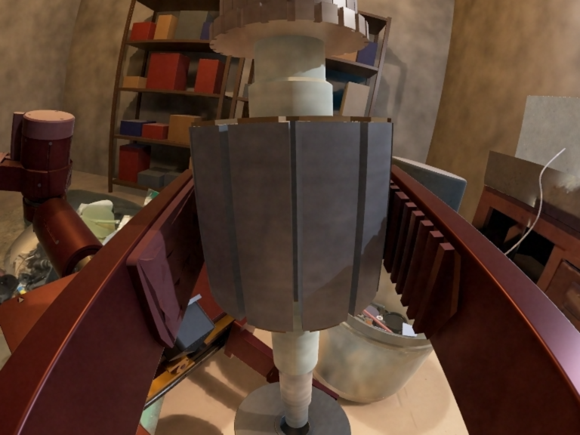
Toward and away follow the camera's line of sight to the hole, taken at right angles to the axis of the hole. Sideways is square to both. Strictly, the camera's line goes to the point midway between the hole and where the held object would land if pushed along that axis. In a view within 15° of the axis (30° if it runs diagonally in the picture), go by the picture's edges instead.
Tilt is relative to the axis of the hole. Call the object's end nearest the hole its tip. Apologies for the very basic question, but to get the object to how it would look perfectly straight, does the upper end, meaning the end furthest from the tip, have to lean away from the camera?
Yes

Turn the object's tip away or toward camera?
toward

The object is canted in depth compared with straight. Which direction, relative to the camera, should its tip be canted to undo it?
Toward the camera

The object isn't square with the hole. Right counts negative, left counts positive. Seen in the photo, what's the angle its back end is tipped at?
11.2°

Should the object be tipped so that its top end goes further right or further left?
right
